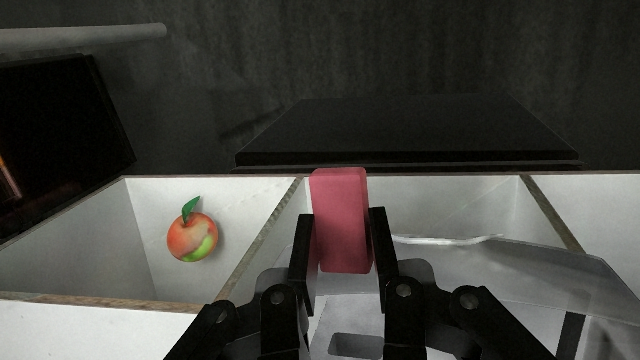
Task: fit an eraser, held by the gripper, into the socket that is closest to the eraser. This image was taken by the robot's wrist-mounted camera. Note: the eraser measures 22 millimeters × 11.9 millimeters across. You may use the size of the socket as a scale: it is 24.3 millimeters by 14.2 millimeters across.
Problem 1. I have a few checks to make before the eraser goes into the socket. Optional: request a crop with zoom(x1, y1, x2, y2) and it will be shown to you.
zoom(220, 70, 510, 360)
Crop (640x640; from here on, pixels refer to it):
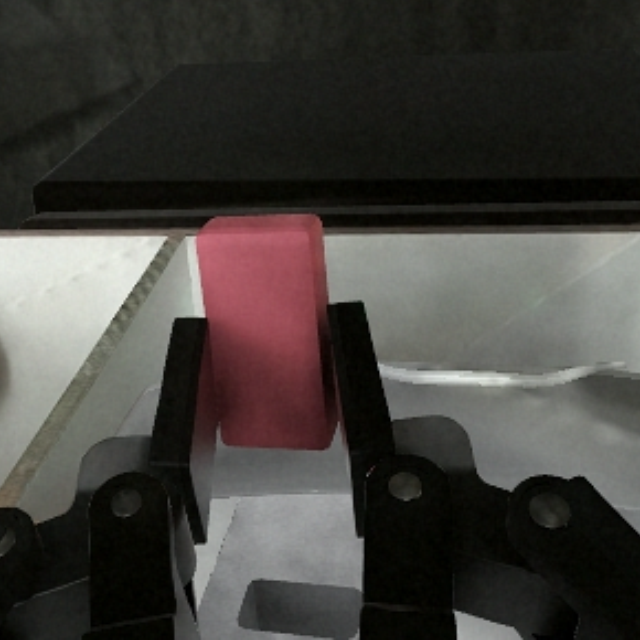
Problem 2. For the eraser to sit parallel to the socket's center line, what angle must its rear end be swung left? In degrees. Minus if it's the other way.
0
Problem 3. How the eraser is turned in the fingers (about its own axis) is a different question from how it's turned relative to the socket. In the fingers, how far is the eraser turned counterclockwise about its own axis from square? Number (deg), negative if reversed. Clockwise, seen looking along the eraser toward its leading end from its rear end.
-12
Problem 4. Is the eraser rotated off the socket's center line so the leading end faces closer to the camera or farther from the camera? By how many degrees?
Closer, 4 deg
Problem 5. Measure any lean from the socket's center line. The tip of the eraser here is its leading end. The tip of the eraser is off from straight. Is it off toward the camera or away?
toward
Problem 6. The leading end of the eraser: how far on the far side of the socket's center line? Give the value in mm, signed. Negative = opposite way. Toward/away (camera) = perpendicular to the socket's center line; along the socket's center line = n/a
6.6
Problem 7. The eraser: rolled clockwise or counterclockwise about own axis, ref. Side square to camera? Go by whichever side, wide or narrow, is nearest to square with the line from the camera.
Clockwise
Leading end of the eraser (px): [281, 436]
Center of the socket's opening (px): [300, 608]
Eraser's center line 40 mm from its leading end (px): [259, 242]
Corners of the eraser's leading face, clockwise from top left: [235, 420], [340, 424], [330, 454], [220, 449]
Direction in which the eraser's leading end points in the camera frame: [0.12, 0.95, 0.29]
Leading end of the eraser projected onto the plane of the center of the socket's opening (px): [296, 585]
